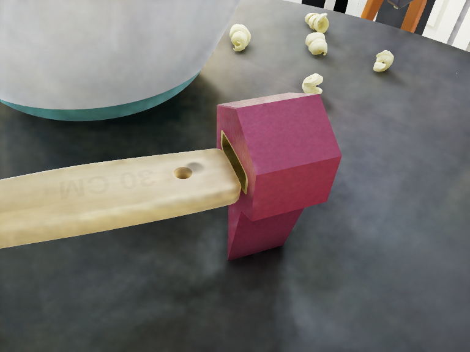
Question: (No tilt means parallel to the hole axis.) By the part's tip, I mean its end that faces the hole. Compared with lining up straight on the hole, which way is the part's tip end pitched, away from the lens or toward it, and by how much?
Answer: Away from the lens, 4°
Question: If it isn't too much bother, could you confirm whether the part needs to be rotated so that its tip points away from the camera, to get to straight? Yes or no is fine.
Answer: No
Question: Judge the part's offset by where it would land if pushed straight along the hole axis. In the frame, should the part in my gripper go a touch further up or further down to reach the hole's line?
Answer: up
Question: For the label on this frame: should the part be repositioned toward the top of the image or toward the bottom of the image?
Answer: Top
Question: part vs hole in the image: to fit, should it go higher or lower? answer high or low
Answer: high
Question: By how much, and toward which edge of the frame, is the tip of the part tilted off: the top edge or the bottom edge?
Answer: 3° toward the bottom edge
